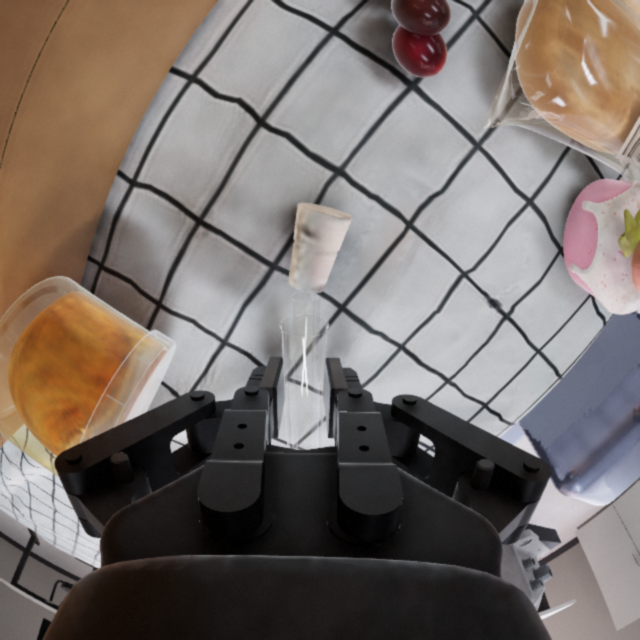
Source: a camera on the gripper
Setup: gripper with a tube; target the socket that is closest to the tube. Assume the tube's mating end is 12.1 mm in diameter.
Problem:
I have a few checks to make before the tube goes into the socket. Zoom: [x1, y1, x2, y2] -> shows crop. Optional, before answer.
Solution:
[210, 260, 350, 400]
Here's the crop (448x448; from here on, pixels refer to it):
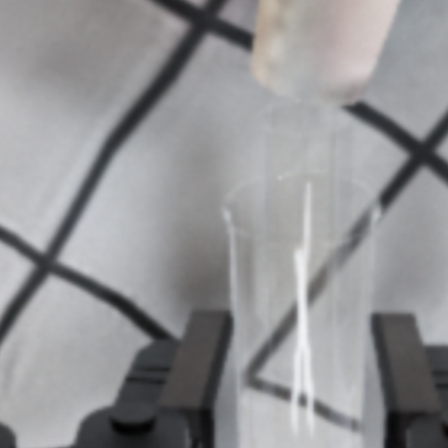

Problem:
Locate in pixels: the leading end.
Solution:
(302, 117)

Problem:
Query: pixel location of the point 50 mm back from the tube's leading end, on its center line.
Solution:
(302, 426)

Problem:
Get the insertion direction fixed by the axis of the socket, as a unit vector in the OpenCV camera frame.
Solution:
[0.24, -0.87, -0.44]

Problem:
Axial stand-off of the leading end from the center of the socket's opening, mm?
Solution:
3.7 mm

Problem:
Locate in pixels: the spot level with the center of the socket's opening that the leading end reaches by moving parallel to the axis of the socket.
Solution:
(309, 90)

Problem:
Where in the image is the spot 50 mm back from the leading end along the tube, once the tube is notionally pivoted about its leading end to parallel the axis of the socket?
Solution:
(229, 418)

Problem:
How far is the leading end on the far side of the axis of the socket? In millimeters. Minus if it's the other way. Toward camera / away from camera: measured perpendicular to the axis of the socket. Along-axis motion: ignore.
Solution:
-2.8

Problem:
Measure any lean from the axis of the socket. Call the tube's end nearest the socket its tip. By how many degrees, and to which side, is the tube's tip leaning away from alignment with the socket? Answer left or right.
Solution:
13 degrees, left

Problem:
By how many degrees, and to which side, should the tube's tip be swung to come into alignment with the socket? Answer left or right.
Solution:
13 degrees, right

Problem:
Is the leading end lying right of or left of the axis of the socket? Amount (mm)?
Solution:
Right, 0.5 mm

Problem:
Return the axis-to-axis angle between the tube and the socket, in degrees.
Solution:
13 degrees
